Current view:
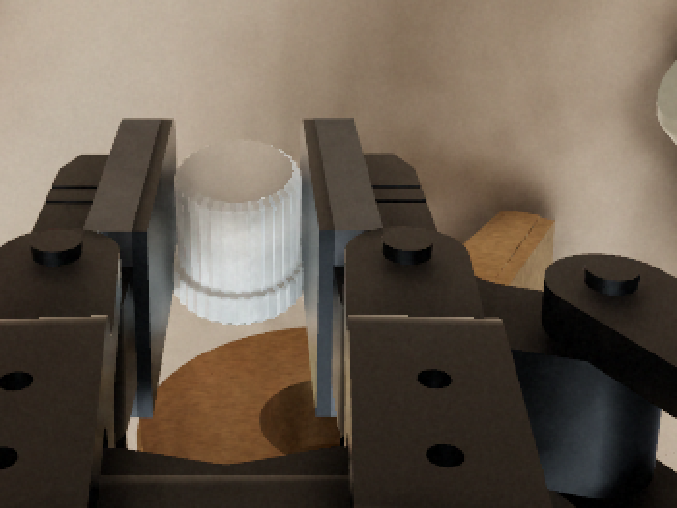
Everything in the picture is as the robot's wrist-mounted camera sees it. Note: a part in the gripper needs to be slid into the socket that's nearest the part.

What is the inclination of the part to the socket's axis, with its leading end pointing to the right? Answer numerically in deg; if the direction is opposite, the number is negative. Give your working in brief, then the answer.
Leading end at (239,282)
10 mm back along its center line: (239,221)
If it were straight, that would be at (238,212)
The difference has a component of 1.3 px to the right
At about 7.68 px/mm, that's 1.3 / 7.68 = 0.2 mm
Its rear end leans asin(0.2 / 10) = 1° that way, so its leading end points to the left
Answer: -1
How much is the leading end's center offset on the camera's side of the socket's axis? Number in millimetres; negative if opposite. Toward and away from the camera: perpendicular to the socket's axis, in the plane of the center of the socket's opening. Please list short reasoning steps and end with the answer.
Leading end at (239,282), socket at (340,419)
Gap along the axis ≈ 19.1 mm
Pushed straight in, it lands at (241,410)
Its miss has a component of 9.2 px further from the camera
Scale that way ≈ 3.99 px/mm
Offset = 9.2 / 3.99 = 2.3 mm
Answer: -2.3
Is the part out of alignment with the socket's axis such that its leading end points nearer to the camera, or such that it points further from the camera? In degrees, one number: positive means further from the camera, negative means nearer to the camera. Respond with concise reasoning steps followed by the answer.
If it were straight, the part would be seen about 65° from end-on
It's seen about 51° from end-on
Its rear end leans 65 - 51 = 14° nearer to the camera, so its leading end points further from the camera
Answer: +14
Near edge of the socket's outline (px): (343,467)
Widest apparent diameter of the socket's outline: 162 px
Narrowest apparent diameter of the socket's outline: 90 px
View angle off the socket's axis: 58°
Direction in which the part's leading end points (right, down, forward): [-0.01, 0.88, 0.48]
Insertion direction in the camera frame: [0.01, 0.97, 0.26]
